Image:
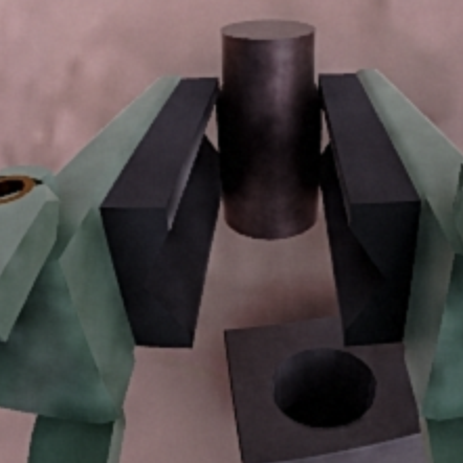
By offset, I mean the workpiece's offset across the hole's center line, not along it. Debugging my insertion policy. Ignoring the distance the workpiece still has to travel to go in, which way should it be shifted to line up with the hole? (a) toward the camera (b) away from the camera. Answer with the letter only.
a
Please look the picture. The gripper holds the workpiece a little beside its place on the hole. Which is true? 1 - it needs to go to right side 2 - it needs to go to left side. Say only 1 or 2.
1
